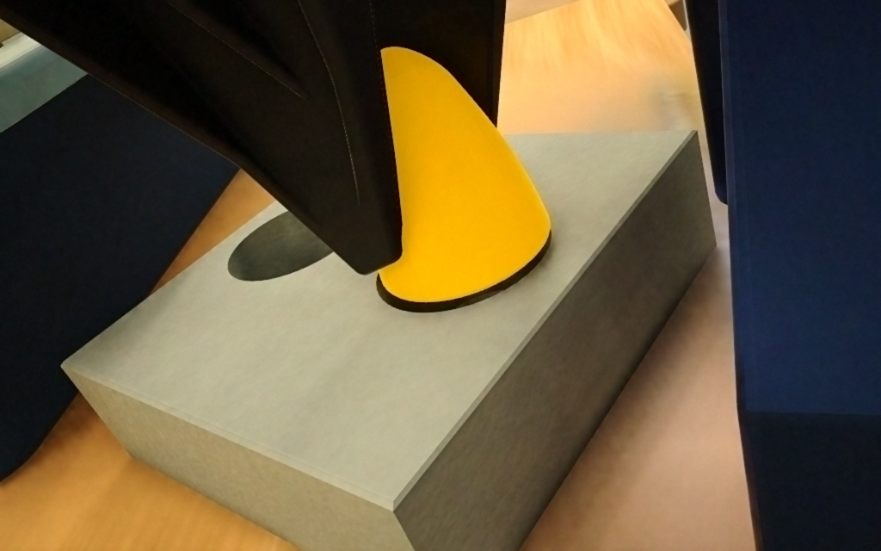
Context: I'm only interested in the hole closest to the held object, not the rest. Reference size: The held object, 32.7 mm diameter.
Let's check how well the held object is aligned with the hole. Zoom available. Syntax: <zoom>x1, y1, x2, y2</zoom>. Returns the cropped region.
<zoom>260, 0, 660, 400</zoom>
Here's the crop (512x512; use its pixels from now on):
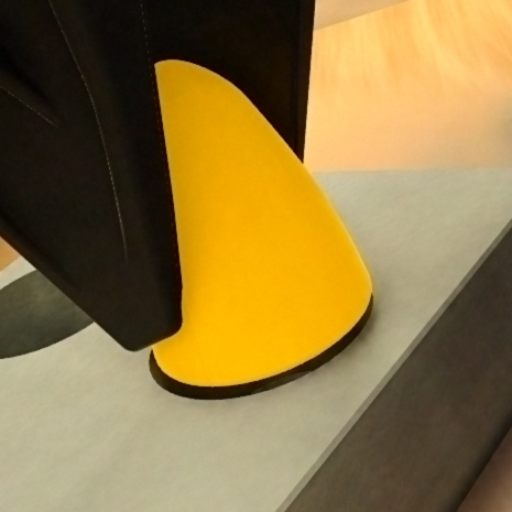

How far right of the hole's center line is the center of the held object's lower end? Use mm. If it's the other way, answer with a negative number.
+0.9

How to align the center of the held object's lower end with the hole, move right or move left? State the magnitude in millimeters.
0.9 mm left

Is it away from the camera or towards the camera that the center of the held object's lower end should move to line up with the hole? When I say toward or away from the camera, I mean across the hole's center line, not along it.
Away

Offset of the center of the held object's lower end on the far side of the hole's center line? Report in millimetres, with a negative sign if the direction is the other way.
-1.4

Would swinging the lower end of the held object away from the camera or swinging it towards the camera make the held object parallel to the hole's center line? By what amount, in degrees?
1.2° away

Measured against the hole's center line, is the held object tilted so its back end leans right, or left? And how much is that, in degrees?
0.8° left

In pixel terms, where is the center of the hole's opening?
(258,326)

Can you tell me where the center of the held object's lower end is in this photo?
(262,319)

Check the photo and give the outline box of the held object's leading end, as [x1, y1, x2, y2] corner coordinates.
[157, 259, 373, 389]

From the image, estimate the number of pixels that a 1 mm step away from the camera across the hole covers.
3.3

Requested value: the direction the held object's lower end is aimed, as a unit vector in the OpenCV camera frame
[0.34, 0.81, 0.48]

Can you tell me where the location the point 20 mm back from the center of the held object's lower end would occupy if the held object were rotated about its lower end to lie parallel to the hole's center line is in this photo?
(216,196)

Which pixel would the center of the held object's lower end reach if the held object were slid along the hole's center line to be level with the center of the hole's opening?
(265,328)
